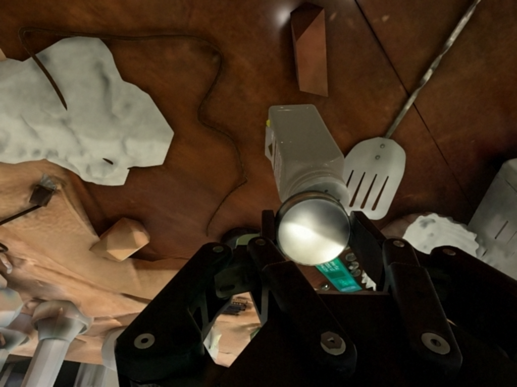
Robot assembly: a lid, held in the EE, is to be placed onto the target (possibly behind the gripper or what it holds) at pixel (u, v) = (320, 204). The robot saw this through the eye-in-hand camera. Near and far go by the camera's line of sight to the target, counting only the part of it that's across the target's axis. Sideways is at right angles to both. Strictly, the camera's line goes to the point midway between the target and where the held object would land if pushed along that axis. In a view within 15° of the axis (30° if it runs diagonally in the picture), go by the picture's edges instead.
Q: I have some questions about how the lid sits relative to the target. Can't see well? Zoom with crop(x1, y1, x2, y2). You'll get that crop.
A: crop(240, 160, 410, 330)
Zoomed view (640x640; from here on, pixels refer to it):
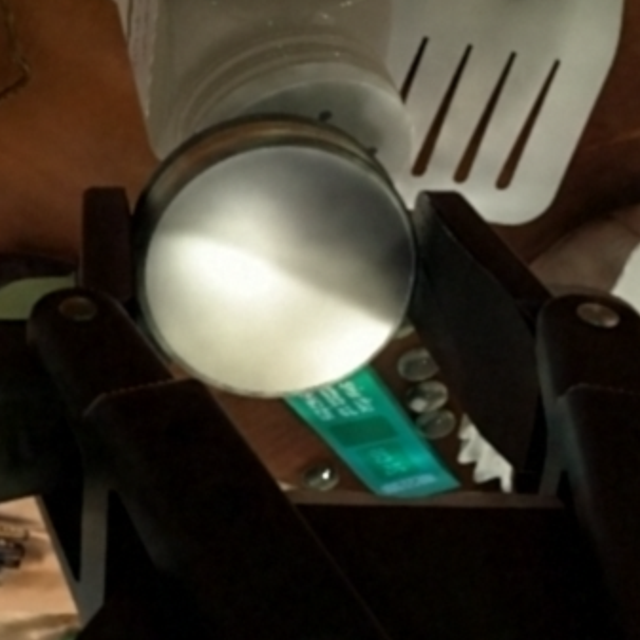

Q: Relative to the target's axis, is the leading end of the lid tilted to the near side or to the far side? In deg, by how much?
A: 28 deg to the far side

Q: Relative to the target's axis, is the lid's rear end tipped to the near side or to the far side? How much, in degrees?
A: 28 deg to the near side

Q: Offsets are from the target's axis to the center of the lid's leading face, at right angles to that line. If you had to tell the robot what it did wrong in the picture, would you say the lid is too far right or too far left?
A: I'd say it's too far left.

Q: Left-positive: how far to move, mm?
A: -10.3 mm

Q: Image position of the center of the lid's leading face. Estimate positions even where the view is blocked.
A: (265, 245)

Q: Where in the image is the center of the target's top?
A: (303, 168)

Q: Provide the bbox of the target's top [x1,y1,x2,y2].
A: [191, 81, 414, 242]

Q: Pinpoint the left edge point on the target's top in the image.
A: (195, 205)

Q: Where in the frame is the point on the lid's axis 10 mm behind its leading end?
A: (276, 270)

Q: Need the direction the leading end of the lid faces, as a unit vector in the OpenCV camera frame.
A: [0.01, -0.27, 0.96]

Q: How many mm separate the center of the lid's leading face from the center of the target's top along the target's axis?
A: 15.2 mm

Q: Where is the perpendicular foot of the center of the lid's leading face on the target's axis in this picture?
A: (330, 235)

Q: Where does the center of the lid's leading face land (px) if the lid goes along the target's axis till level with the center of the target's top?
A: (242, 177)
